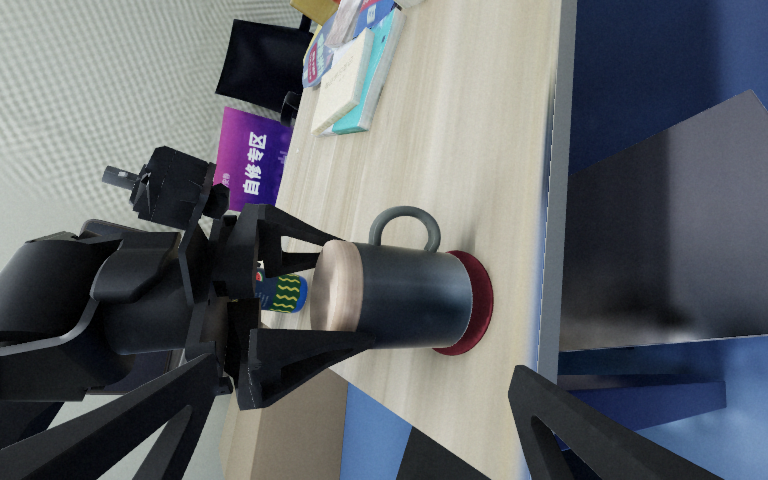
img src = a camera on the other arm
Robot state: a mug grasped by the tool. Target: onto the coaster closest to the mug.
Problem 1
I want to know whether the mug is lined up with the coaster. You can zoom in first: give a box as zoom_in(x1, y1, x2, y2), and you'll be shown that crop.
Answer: zoom_in(260, 150, 560, 450)
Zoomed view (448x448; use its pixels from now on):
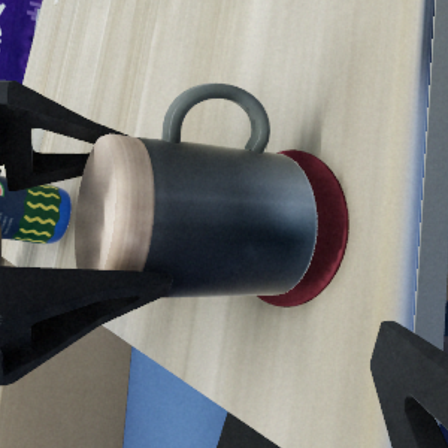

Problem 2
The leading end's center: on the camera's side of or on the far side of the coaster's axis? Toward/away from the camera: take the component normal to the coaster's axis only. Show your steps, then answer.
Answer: Leading end at [271, 222], coaster at [280, 224]
Gap along the axis ≈ 15.2 mm
Pushed straight on, it lands at [289, 225]
Its miss has a component of 9.5 px towards the camera
Scale that way ≈ 1.25 px/mm
Offset = 9.5 / 1.25 = 7.6 mm
Answer: Camera's side

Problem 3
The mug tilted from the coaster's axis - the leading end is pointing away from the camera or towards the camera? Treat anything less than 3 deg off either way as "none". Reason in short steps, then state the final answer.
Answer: Leading end at [271, 222]
50 mm back along its center line: [194, 218]
If it were straight, that would be at [203, 209]
The difference has a component of 8.3 px away from the camera
At about 1.14 px/mm, that's 8.3 / 1.14 = 7.3 mm
Its tail end leans asin(7.3 / 50) = 8° that way, so its leading end points towards the camera
Answer: Towards

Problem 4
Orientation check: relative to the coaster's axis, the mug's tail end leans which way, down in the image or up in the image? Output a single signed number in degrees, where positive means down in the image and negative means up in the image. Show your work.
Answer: Leading end at [271, 222]
50 mm back along its center line: [194, 218]
If it were straight, that would be at [203, 209]
The difference has a component of 10.3 px down in the image
At about 1.93 px/mm, that's 10.3 / 1.93 = 5.3 mm
Its tail end leans asin(5.3 / 50) = 6° that way, so its leading end points up in the image
Answer: 6
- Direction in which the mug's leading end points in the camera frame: [0.89, 0.13, 0.43]
